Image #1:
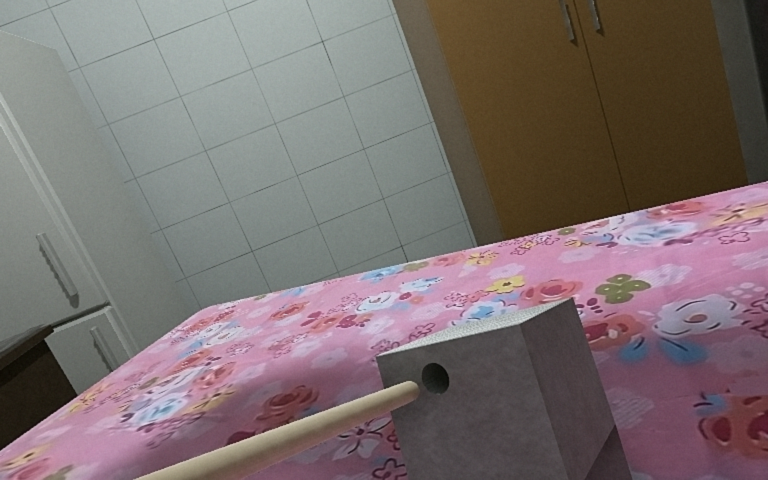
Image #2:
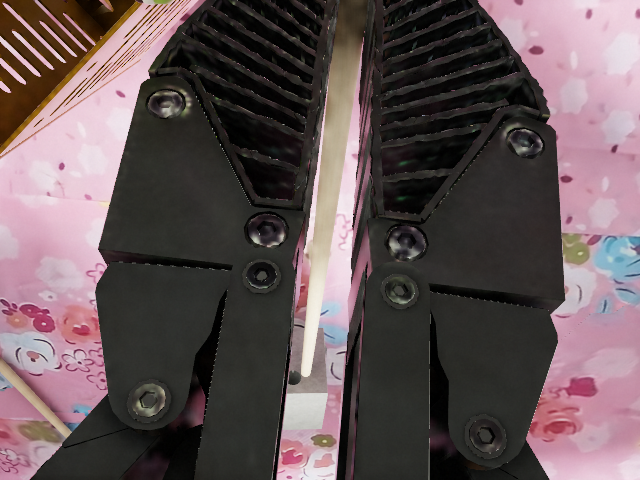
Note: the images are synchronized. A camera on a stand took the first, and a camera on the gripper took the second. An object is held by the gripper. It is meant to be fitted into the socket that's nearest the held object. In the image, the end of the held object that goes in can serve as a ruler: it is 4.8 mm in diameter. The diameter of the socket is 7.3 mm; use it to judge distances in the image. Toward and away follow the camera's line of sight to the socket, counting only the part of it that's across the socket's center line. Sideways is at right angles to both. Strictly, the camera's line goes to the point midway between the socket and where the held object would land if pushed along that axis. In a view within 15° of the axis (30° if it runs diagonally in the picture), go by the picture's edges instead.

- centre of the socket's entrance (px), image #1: (435,378)
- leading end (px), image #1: (413,389)
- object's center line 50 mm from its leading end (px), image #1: (238,460)
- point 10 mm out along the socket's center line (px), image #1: (412,390)
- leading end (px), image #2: (305,373)
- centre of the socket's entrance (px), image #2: (293,377)
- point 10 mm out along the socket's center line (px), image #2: (293,367)
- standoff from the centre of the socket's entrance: 2 mm
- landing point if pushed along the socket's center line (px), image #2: (305,374)
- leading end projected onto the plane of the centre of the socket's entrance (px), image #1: (416,387)

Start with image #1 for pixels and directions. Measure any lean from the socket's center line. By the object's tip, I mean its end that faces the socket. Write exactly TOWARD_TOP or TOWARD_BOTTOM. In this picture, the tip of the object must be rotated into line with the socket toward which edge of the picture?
TOWARD_TOP

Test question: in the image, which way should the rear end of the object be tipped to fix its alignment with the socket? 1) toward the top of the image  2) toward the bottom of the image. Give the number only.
2

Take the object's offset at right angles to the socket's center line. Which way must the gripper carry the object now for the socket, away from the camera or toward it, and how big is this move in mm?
Toward the camera, 6 mm.

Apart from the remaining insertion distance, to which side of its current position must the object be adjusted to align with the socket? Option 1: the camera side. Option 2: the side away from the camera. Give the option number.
1

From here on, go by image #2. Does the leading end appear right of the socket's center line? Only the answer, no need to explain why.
yes

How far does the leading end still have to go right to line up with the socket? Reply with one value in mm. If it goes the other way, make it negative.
-6
